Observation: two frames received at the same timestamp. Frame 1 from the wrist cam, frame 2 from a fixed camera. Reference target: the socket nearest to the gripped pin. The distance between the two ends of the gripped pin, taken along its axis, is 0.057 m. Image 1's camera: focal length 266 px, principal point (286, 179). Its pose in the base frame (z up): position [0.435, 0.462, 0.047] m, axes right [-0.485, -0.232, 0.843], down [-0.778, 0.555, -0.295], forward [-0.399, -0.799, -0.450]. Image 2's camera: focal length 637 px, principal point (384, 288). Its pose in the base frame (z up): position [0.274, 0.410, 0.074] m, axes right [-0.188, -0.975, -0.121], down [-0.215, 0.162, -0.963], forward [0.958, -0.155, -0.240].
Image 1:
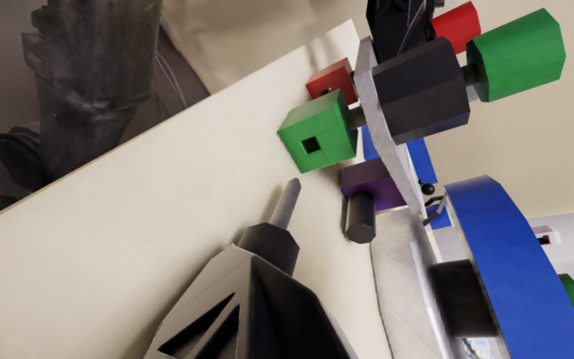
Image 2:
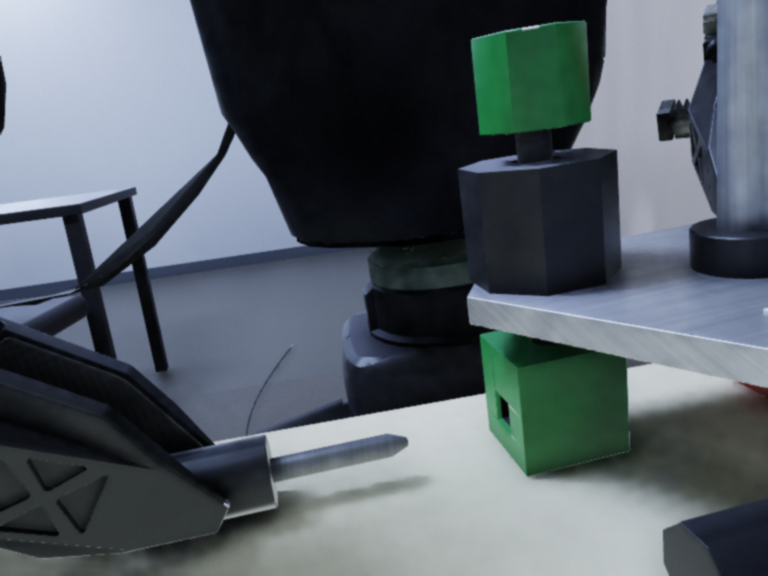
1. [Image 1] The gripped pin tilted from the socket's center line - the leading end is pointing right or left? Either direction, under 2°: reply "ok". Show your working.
Leading end at (296, 179)
30 mm back along its center line: (270, 245)
If it were straight, that would be at (270, 246)
The difference has a component of 0.1 px left
At about 3.98 px/mm, that's 0.1 / 3.98 = 0.0 mm
Its back end leans asin(0.0 / 30) = 0° that way
=> ok
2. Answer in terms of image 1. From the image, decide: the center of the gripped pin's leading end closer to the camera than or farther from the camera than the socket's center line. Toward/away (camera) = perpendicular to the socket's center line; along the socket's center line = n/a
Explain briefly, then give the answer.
Image 1: leading end at (296, 179), socket at (310, 145)
Image 2: leading end at (407, 441), socket at (504, 412)
Let g be the gap along the axis, d the offset away from image 1's camera, and s the offset to the right in image 1
s ≈ -0.3 mm
In image 1 it looks 12.3 mm out along the axis: 0.49 g + 0.87 d = 12.3
In image 2 it looks 21.5 mm out along the axis: 0.96 g - 0.08 d - 0.28 s = 21.5
Solving: g = 22.4 mm, d = 1.5 mm
=> Farther
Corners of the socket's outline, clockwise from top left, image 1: (300, 142), (314, 136), (321, 149), (307, 154)
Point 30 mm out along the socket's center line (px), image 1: (293, 189)
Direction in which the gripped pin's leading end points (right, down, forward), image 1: [0.25, -0.55, 0.80]
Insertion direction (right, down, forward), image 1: [0.25, -0.56, 0.79]
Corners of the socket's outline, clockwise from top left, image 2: (497, 393), (507, 404), (510, 431), (500, 419)
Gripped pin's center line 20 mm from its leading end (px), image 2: (316, 461)
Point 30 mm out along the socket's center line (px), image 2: (372, 441)
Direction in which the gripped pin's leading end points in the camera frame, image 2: [0.97, -0.17, 0.14]
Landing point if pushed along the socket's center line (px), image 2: (506, 419)
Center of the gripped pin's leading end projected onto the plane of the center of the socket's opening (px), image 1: (308, 148)
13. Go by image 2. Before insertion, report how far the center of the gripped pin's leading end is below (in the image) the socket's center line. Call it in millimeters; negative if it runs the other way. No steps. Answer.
1.5
